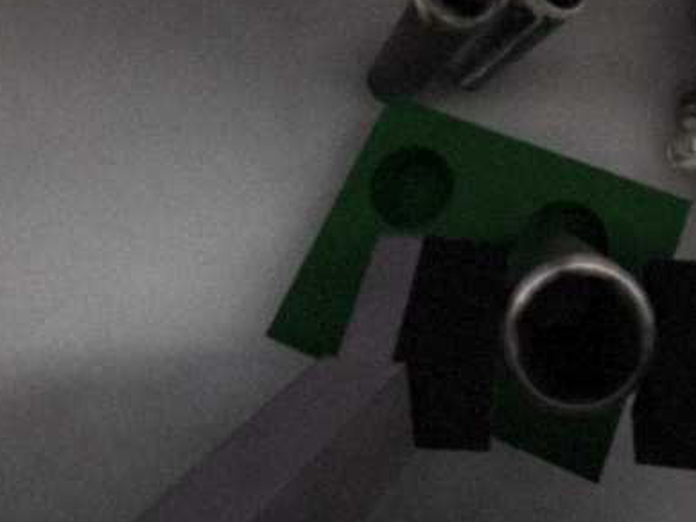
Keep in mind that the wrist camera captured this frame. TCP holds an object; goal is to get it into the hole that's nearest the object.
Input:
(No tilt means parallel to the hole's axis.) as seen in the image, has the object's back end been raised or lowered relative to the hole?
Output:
it's been lowered.
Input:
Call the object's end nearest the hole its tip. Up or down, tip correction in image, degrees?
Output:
Down 15°
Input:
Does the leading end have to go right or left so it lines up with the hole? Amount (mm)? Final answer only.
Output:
right, 3.0 mm
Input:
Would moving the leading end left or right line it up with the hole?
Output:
right
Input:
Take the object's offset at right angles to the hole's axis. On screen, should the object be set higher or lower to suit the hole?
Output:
higher
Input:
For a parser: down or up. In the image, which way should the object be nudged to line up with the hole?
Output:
up
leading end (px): x=548, y=269
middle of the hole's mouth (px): x=563, y=244
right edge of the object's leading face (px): x=589, y=268
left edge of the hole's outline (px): x=519, y=244
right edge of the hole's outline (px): x=608, y=243
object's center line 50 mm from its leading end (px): x=569, y=315
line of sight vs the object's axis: 7 degrees
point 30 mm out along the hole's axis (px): x=555, y=209
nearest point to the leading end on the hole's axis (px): x=563, y=241
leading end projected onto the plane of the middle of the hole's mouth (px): x=549, y=271
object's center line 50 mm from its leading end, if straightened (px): x=521, y=210
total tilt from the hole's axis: 17 degrees
